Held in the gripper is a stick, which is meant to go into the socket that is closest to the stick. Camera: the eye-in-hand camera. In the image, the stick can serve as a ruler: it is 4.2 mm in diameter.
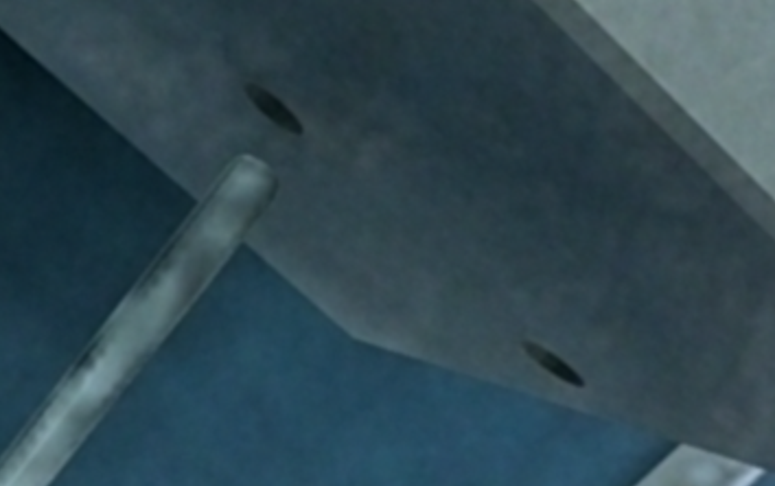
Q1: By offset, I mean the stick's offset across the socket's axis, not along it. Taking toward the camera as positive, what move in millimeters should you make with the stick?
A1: 3 mm
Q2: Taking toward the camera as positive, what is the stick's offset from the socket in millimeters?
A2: -3 mm
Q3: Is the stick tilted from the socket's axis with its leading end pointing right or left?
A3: left
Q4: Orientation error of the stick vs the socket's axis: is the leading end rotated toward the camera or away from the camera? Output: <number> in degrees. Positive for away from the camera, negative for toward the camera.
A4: 0
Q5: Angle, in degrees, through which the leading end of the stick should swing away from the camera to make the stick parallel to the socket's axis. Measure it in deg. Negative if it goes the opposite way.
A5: 0
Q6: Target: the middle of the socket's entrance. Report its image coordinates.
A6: (272, 108)
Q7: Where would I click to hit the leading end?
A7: (263, 166)
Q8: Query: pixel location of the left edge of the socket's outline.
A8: (242, 83)
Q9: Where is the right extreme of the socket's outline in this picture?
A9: (303, 134)
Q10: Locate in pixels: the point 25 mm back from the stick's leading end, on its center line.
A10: (56, 430)
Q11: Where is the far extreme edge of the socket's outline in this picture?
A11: (266, 116)
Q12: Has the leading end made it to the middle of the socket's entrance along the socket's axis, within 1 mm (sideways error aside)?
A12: no
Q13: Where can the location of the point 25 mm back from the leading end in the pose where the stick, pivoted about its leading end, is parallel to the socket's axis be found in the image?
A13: (47, 423)
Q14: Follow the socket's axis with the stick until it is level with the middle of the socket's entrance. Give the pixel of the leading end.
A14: (289, 135)
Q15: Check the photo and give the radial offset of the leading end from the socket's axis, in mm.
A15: 3 mm
